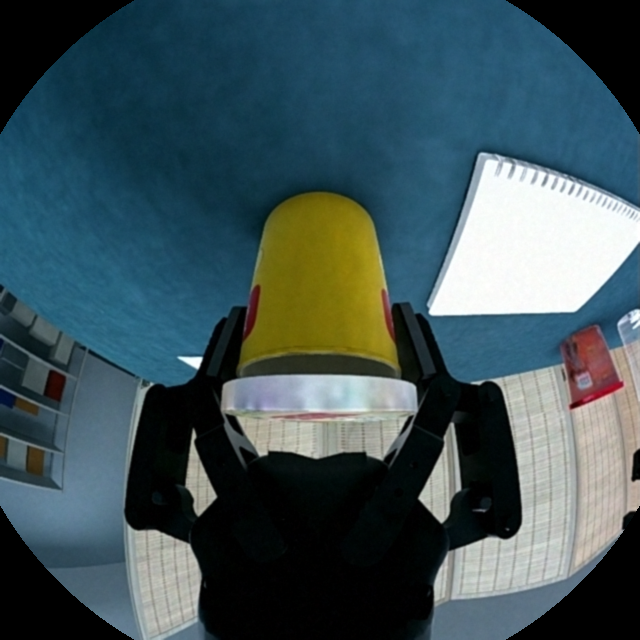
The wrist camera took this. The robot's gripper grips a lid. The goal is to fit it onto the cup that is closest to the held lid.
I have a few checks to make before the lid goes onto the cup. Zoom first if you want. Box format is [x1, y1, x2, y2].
[180, 220, 510, 550]
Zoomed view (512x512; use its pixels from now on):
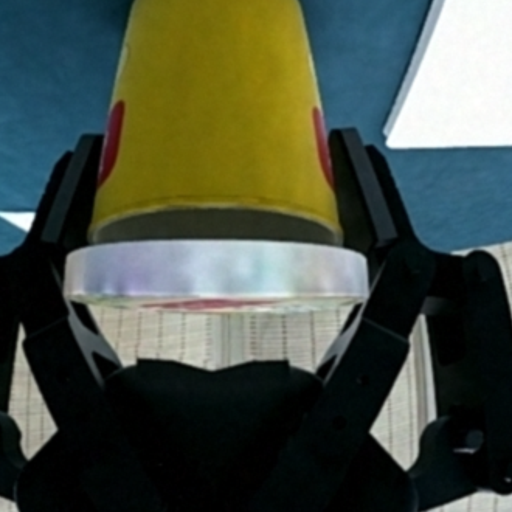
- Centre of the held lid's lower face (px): (216, 272)
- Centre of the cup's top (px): (215, 253)
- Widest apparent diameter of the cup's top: 256 px
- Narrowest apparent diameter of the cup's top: 73 px
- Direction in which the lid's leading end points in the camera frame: [0.01, -0.90, 0.43]
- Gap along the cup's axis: 6.7 mm
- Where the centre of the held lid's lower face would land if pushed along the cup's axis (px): (216, 245)
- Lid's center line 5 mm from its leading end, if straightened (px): (216, 292)
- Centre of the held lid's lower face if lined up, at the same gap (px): (215, 278)

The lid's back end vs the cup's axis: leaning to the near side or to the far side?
Far side

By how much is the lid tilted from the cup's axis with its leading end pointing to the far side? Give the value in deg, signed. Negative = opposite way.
-5

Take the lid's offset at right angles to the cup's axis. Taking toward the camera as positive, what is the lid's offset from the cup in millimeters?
7.3 mm

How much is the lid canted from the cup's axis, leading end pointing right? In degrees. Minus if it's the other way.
0

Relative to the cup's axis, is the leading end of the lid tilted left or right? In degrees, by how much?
0°
